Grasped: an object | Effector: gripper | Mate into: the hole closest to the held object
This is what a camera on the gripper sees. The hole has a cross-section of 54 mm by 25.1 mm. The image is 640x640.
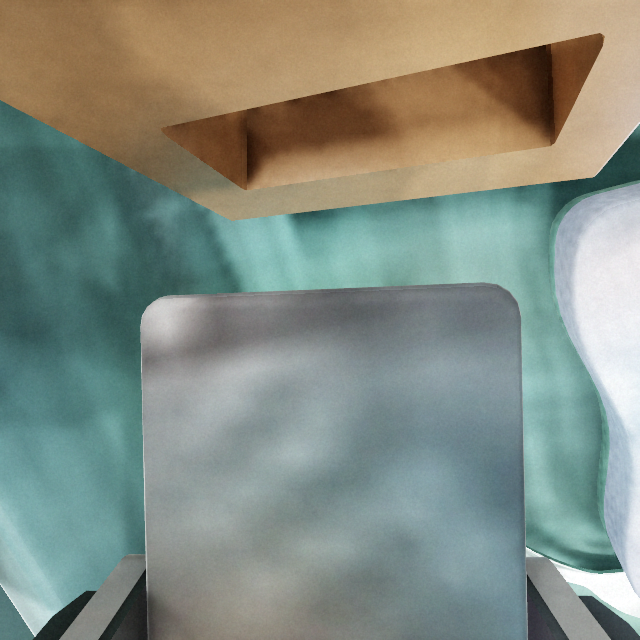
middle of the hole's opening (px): (365, 137)
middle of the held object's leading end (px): (326, 293)
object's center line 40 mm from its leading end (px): (331, 549)
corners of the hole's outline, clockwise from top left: (156, 128), (610, 30), (553, 145), (244, 190)
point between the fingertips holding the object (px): (332, 618)
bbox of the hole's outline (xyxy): [156, 30, 610, 190]
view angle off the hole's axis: 63°
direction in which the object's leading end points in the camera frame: [-0.02, -1.00, 0.00]
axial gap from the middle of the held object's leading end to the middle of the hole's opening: 22.5 mm
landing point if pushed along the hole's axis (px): (324, 153)
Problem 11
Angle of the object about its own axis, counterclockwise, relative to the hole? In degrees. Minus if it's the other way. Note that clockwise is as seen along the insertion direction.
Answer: -2
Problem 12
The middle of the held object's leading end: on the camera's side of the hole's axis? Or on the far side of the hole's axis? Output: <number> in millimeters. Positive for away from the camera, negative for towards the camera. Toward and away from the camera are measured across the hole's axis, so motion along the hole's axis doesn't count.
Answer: 4.5
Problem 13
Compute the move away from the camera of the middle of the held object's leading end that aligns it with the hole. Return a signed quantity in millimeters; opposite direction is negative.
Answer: -4.5
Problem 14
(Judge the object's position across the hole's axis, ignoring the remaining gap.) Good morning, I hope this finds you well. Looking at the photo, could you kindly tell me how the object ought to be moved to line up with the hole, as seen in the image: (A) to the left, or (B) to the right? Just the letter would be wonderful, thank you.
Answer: B
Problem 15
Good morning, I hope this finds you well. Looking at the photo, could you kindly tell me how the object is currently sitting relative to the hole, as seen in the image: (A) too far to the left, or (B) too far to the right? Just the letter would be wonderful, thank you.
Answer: A
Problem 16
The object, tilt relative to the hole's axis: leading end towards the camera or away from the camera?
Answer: towards
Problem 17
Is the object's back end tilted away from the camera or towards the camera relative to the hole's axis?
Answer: away
